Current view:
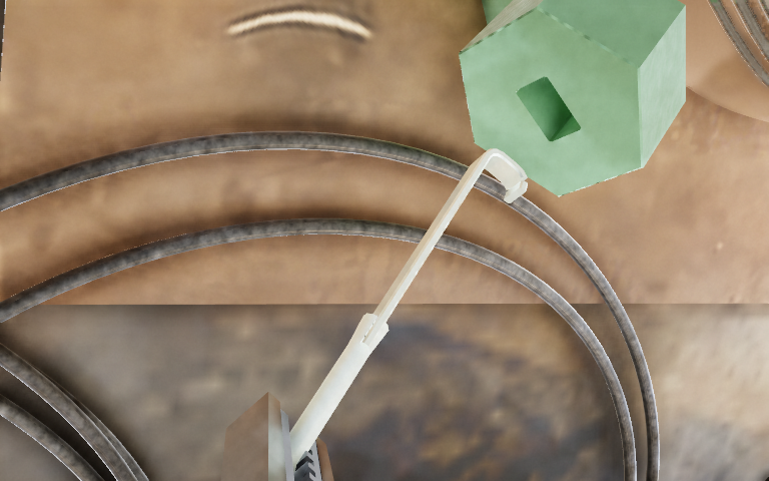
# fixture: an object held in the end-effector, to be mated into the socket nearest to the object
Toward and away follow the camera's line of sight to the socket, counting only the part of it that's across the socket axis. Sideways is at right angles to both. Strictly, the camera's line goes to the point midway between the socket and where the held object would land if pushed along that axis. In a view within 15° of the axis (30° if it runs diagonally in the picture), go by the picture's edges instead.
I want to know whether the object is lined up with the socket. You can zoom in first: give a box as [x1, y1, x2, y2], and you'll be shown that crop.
[350, 0, 710, 360]
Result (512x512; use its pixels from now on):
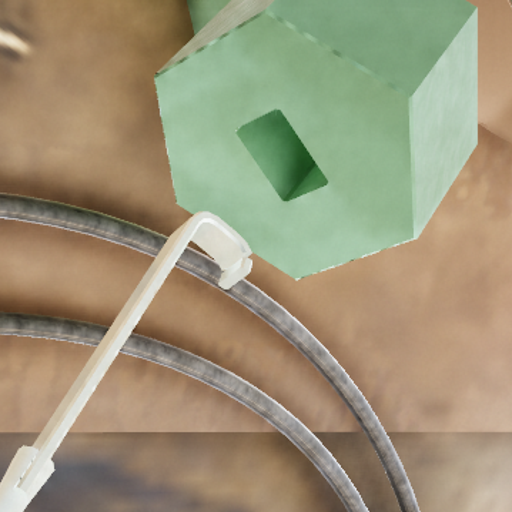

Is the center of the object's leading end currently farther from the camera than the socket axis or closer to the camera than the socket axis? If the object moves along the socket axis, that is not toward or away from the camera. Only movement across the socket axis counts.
Closer

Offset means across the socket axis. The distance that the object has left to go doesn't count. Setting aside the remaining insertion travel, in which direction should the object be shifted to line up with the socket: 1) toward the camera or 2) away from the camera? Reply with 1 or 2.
2

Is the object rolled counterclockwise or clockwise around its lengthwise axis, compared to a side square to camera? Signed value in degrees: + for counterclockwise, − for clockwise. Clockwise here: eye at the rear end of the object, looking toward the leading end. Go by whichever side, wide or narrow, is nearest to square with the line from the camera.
-13.2

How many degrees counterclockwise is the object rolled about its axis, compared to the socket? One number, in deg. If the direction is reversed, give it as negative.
13.5

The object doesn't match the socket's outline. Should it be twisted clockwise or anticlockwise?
clockwise

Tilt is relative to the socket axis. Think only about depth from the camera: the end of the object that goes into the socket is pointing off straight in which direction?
Toward the camera

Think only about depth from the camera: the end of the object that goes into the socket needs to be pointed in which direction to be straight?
Away from the camera

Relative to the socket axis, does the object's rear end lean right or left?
Right
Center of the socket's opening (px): [281, 156]
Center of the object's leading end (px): [220, 236]
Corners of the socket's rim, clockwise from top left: [233, 129], [278, 107], [330, 183], [283, 202]
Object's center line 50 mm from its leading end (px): [103, 425]
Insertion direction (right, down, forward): [0.54, -0.60, 0.59]
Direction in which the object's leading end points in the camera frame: [0.48, -0.69, 0.55]
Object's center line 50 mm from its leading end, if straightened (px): [86, 400]
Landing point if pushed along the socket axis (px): [288, 152]
